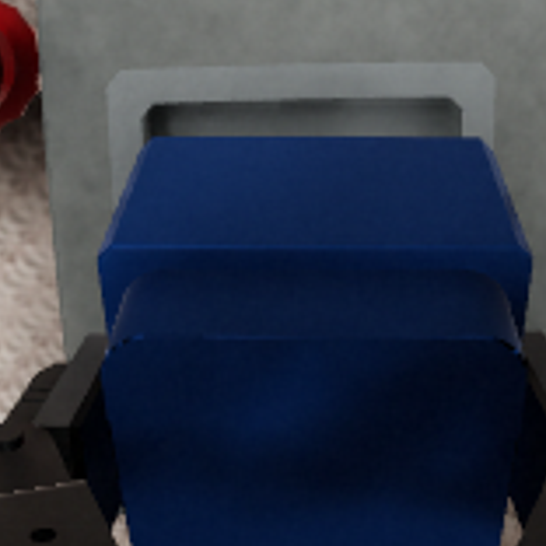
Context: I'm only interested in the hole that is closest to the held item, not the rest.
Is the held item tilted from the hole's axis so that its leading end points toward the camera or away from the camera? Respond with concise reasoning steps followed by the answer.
If it were straight, the held item would be seen about 20° from end-on
It's seen about 33° from end-on
Its back end leans 33 - 20 = 13° away from the camera, so its leading end points toward the camera
Answer: Toward
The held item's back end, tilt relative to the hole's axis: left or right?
Left
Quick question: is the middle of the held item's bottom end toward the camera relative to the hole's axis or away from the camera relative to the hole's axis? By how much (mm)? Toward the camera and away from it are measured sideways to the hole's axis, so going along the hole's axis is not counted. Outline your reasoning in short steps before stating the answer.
Leading end at [316, 290], hole at [305, 259]
Gap along the axis ≈ 16.4 mm
Pushed straight in, it lands at [310, 262]
Its miss has a component of 3.7 px away from the camera
Scale that way ≈ 4.83 px/mm
Offset = 3.7 / 4.83 = 0.8 mm
Answer: 0.8 mm away
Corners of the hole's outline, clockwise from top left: [140, 104], [462, 96], [454, 395], [161, 408]
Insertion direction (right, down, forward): [-0.09, -0.25, 0.96]
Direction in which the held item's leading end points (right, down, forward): [-0.01, -0.46, 0.89]
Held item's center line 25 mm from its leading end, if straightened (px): [328, 344]
